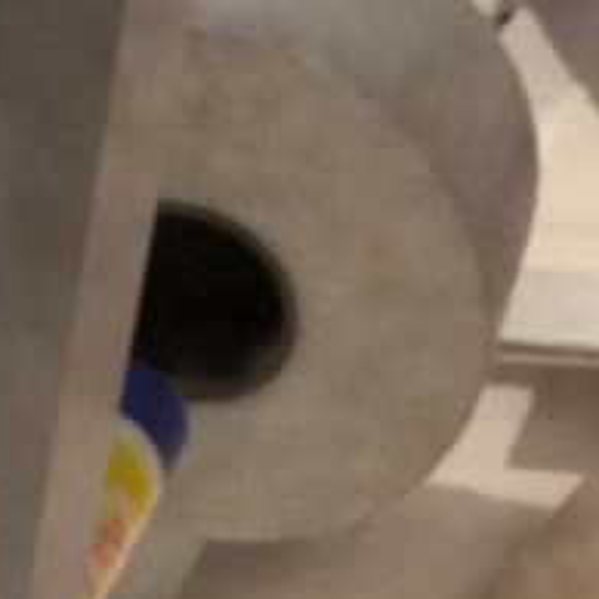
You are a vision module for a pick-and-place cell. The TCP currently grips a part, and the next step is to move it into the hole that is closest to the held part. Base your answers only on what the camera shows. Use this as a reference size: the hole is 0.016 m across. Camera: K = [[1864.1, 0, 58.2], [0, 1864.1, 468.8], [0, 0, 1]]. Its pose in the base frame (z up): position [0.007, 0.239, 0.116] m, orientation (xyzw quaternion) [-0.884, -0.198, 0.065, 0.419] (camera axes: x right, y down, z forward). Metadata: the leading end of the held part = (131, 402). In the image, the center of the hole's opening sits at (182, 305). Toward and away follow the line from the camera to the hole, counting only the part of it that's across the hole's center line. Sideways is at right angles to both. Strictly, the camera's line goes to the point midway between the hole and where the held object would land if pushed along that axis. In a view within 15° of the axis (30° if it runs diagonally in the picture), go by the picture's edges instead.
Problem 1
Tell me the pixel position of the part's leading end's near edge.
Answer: (156, 357)
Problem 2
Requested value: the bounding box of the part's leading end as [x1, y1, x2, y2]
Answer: [72, 347, 191, 455]
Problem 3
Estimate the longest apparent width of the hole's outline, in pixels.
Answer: 207
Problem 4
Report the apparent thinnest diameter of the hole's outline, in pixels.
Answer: 166
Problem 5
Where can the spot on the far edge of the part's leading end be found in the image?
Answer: (107, 446)
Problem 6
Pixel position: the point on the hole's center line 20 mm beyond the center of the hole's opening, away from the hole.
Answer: (99, 456)
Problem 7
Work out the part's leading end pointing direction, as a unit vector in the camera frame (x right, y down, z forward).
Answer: [0.34, -0.53, 0.78]
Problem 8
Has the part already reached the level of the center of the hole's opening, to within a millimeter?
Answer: No
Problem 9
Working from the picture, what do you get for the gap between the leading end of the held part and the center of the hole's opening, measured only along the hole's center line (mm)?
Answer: 11
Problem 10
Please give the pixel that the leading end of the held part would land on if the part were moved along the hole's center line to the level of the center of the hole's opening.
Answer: (174, 324)
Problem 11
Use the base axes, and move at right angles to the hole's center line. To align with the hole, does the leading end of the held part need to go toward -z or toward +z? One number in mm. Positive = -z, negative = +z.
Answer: -2
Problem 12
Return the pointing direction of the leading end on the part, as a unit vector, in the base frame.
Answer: [-0.07, 0.99, -0.08]
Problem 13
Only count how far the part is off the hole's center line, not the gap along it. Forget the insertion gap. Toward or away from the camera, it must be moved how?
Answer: Toward the camera
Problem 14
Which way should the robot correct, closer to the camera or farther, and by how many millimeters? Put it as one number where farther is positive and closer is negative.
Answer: -2 mm
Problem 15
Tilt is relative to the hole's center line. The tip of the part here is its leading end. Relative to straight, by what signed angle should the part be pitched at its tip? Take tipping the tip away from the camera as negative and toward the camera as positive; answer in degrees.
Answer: +4°
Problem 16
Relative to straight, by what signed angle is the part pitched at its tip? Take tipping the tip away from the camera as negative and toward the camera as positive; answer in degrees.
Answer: -4°
